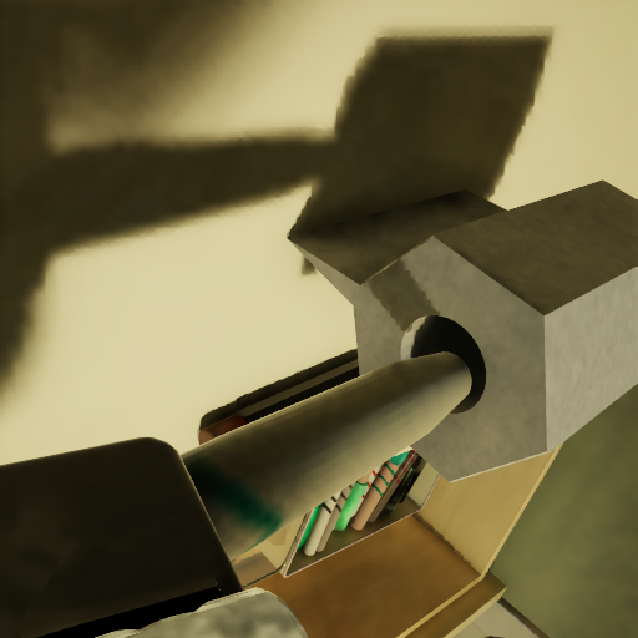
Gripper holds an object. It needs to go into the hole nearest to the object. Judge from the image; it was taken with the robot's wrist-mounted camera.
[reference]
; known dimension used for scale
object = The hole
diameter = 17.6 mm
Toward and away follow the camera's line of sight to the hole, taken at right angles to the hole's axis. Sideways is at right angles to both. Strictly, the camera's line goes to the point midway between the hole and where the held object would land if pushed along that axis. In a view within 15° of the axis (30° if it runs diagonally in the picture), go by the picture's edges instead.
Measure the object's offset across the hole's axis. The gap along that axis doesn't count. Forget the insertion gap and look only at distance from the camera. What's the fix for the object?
Move it away from the camera.

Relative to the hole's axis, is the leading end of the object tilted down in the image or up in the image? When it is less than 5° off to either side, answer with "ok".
ok

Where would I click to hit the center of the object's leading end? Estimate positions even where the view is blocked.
(451, 375)

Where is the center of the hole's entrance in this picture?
(441, 365)

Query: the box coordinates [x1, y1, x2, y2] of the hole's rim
[400, 315, 486, 413]

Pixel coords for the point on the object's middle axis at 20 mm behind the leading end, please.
(372, 417)

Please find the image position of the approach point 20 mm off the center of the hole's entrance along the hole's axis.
(365, 404)

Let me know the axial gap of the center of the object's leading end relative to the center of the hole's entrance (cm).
0.18

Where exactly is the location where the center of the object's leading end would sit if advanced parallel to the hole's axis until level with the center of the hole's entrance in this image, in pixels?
(457, 372)

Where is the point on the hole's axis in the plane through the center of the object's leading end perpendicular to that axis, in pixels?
(435, 368)

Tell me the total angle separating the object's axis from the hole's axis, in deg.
1.0
